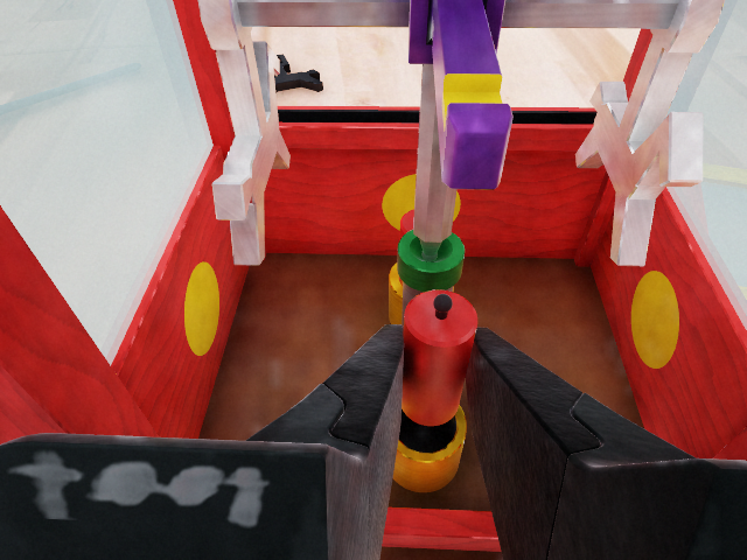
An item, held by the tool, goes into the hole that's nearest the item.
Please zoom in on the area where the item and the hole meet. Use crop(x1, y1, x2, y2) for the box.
crop(300, 280, 520, 500)
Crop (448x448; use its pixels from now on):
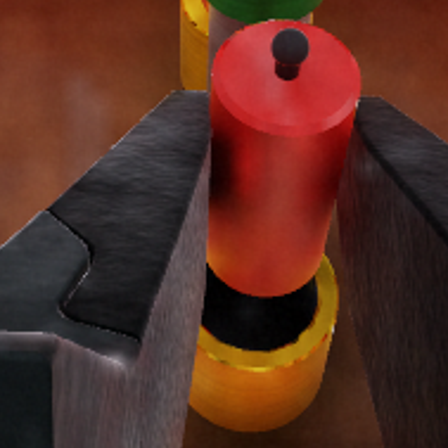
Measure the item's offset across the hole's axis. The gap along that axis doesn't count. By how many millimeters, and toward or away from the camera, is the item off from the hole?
3 mm away from the camera.
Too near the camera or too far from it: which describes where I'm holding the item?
Too far from it.
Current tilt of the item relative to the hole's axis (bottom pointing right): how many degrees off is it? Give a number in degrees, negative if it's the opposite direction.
-1
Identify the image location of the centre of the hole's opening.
(253, 288)
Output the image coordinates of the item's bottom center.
(261, 244)
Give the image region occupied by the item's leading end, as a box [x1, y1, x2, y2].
[201, 192, 322, 299]
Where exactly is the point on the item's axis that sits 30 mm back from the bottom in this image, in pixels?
(285, 84)
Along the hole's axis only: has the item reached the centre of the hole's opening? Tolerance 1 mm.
No
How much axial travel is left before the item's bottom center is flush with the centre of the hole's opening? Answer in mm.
6 mm
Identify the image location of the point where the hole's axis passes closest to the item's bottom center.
(256, 263)
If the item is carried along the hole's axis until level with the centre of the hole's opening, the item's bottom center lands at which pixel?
(259, 269)
